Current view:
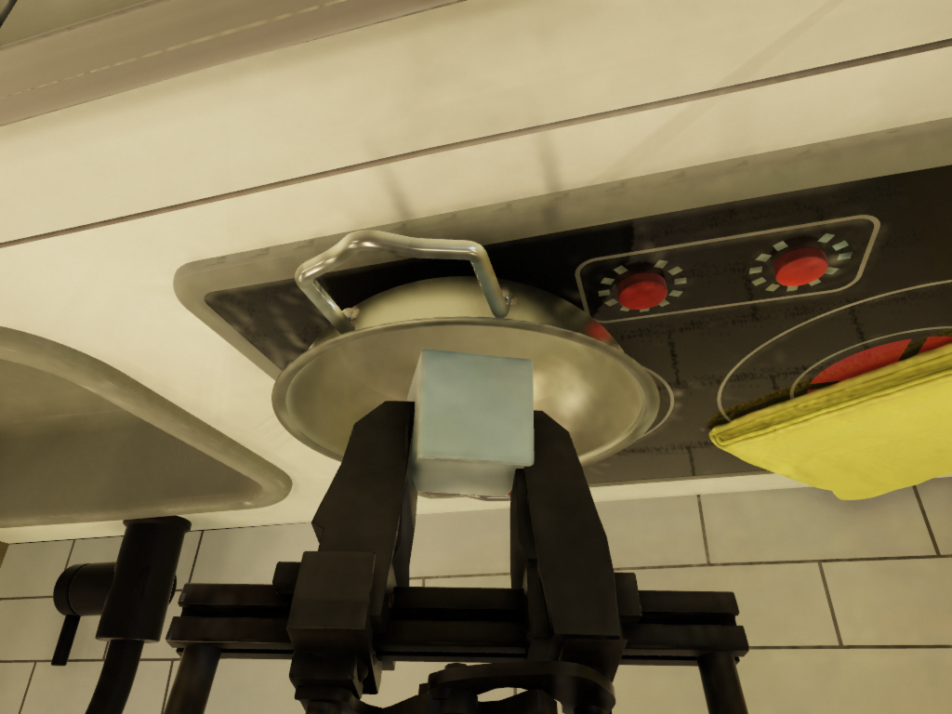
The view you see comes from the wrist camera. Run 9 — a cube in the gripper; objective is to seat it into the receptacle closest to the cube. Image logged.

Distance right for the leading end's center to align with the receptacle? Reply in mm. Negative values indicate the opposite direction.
-0.1
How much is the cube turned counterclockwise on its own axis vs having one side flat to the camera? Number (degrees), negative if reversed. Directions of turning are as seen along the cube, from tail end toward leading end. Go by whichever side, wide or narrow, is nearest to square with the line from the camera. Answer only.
-11
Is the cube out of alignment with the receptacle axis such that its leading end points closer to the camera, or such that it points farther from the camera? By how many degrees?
Closer, 2°
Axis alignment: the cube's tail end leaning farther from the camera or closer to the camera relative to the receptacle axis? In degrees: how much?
Farther, 2°
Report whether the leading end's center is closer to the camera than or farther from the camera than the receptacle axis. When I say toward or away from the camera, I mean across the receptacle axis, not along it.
Closer
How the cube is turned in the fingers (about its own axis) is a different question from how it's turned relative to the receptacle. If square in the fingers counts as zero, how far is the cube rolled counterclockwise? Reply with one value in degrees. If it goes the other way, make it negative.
-12
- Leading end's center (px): (468, 377)
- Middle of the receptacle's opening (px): (467, 420)
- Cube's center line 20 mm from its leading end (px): (466, 463)
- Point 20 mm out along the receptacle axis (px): (466, 495)
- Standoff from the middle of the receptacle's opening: 1.4 mm
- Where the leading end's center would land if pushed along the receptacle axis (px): (468, 372)
